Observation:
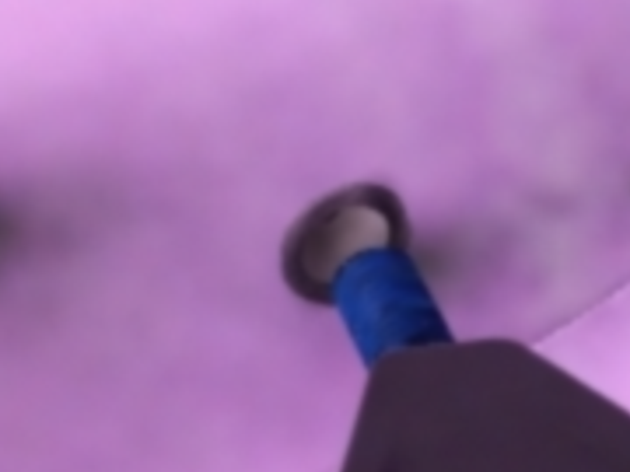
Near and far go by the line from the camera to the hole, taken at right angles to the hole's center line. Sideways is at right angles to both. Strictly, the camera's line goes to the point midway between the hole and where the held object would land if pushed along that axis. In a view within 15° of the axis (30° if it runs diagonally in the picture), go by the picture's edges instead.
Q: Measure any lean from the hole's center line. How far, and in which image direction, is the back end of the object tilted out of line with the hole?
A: 6° to the left
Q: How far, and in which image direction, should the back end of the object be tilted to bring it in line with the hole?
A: 6° to the right
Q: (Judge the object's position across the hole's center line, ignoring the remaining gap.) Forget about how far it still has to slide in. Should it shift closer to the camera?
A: Yes
